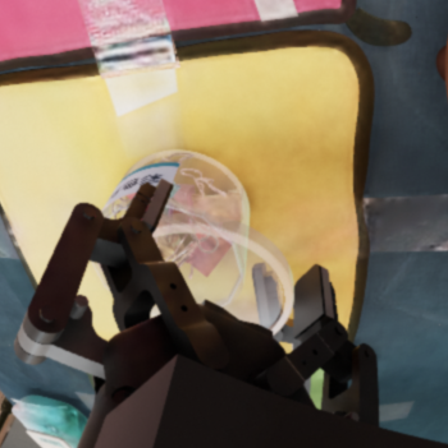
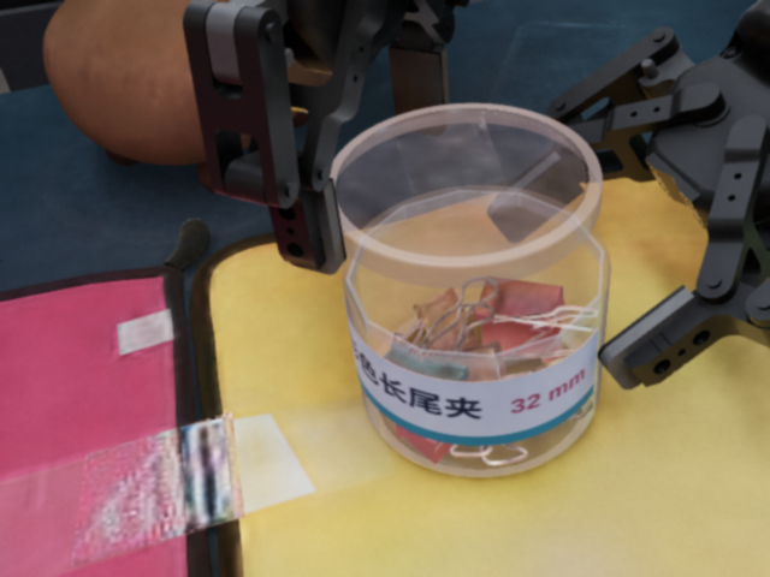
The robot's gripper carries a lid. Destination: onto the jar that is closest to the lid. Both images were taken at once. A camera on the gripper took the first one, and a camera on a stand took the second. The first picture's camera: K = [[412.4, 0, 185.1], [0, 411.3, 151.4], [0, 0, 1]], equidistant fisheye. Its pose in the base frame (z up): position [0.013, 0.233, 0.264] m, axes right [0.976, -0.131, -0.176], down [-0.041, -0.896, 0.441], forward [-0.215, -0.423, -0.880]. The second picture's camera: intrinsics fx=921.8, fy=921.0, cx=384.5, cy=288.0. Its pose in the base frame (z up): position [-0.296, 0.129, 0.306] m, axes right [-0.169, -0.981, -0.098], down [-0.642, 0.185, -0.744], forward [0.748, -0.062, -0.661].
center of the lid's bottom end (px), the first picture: [201, 286]
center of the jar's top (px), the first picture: [163, 268]
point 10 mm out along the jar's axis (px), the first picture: [159, 280]
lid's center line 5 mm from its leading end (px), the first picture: [199, 293]
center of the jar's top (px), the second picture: [474, 265]
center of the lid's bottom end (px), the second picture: [461, 196]
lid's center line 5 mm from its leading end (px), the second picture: [460, 185]
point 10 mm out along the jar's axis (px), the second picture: [473, 243]
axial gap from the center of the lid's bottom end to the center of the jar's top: 12.7 mm
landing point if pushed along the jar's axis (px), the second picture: [462, 224]
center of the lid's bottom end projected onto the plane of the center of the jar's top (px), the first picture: [204, 271]
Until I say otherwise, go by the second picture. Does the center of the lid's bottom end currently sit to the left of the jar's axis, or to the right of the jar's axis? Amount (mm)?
left, 3.4 mm
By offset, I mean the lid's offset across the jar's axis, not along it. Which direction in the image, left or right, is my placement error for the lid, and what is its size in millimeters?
Left, 3.4 mm
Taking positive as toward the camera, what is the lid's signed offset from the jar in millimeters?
-23.8 mm
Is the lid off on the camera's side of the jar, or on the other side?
the other side
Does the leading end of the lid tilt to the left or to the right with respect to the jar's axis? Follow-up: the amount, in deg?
0°
